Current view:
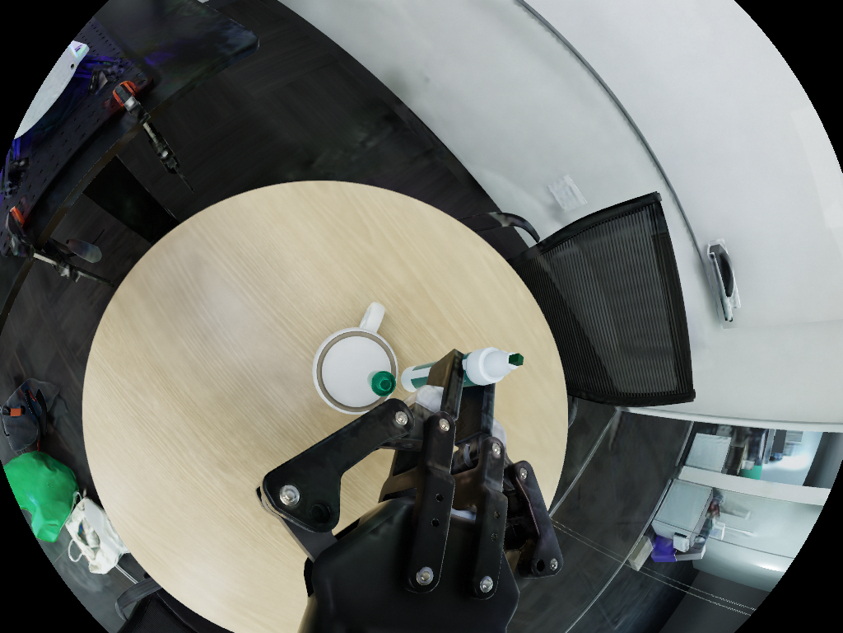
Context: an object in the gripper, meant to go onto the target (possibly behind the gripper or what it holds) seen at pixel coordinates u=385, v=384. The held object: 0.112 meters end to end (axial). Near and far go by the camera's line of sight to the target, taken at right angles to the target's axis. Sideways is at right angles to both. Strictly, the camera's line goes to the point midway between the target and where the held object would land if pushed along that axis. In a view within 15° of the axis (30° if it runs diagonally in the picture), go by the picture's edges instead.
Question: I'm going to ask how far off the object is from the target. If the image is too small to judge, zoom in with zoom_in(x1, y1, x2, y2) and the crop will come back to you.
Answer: zoom_in(370, 330, 480, 440)
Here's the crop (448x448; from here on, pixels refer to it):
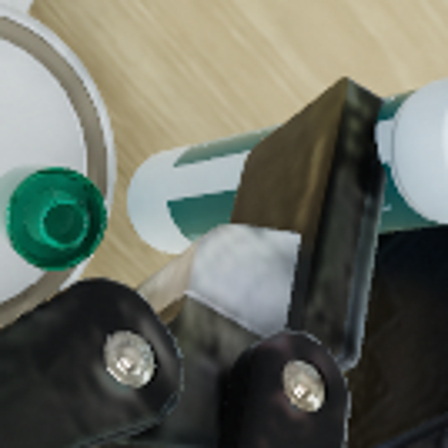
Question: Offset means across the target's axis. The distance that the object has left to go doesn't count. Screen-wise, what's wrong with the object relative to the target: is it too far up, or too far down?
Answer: It's too far up on the screen.
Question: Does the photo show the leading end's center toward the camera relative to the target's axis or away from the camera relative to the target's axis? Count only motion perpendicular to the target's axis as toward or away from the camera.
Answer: Away
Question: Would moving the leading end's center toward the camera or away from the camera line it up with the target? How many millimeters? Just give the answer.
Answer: Toward, 15.6 mm
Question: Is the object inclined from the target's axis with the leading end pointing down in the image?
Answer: Yes
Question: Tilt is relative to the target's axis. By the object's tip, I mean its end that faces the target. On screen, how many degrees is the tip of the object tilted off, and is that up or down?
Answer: 11°, down
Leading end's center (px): (174, 202)
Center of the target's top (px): (64, 223)
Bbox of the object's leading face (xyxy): [126, 150, 222, 253]
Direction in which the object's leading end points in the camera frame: [-0.41, 0.25, 0.88]
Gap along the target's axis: 4.6 mm
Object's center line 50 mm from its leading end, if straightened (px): (298, 243)
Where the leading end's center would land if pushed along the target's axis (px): (166, 199)
